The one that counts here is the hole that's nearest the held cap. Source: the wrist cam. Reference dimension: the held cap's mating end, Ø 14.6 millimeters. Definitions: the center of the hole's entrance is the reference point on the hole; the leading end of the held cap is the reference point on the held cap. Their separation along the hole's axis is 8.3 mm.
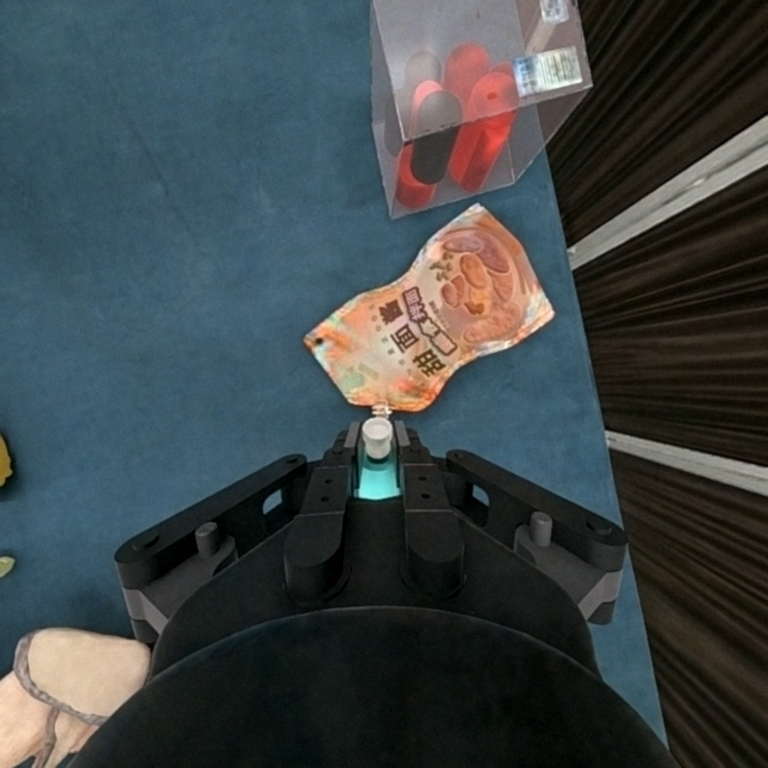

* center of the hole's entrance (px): [378, 456]
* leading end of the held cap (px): [378, 448]
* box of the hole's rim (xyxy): [366, 448, 390, 464]
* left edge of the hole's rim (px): [366, 456]
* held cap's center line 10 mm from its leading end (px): [377, 438]
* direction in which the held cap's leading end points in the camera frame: [0.01, 0.78, 0.62]
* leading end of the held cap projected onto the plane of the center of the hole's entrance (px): [378, 459]
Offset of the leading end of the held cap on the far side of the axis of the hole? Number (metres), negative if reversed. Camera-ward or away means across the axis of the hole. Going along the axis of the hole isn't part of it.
-0.0031
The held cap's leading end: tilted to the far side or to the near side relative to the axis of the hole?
far side
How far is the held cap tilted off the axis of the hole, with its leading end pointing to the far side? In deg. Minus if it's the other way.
+13
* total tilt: 13°
